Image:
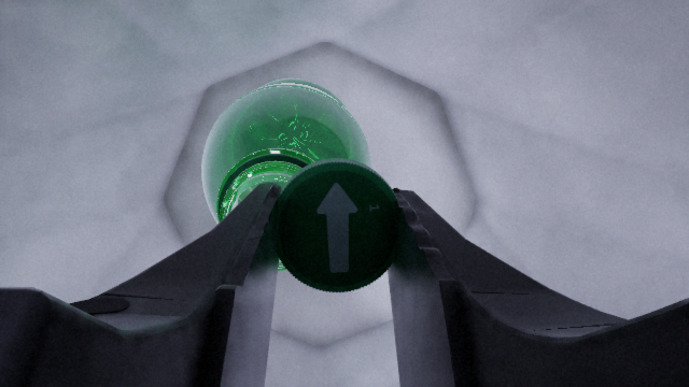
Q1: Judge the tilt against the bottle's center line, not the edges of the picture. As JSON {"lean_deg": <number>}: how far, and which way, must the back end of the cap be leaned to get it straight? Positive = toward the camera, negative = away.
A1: {"lean_deg": -6.3}
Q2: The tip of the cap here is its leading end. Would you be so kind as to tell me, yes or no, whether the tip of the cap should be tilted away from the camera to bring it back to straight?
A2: No
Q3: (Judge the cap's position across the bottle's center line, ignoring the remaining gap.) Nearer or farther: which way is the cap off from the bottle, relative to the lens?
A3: Nearer
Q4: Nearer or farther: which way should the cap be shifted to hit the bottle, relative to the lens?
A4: Farther
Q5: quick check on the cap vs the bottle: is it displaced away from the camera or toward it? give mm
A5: toward the camera, 3.1 mm
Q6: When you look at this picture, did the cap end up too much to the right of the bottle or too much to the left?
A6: right
